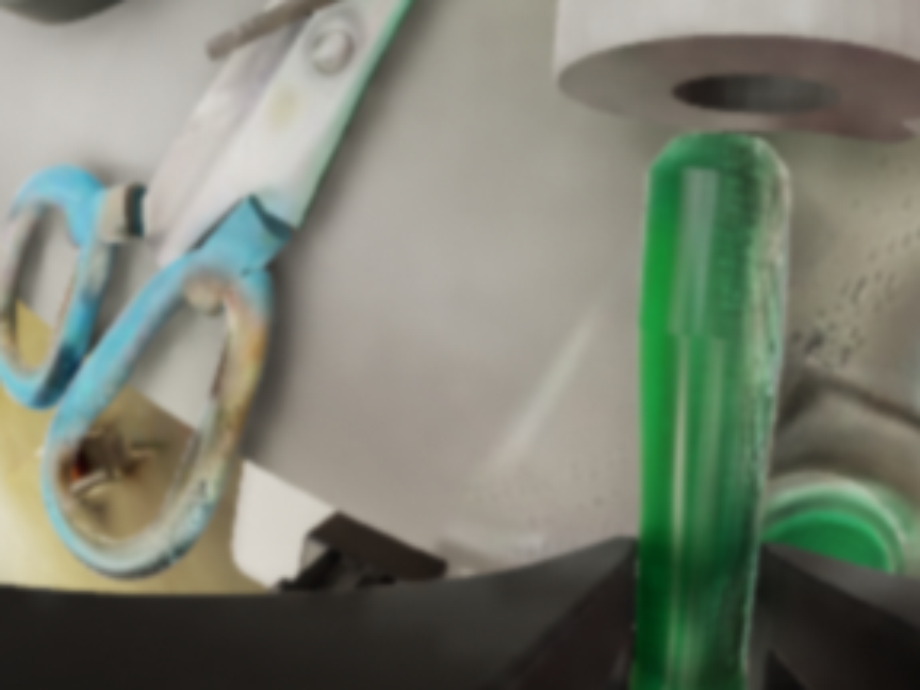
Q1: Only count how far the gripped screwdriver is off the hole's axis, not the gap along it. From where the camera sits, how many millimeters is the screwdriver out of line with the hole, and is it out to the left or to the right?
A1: 3.8 mm, to the left
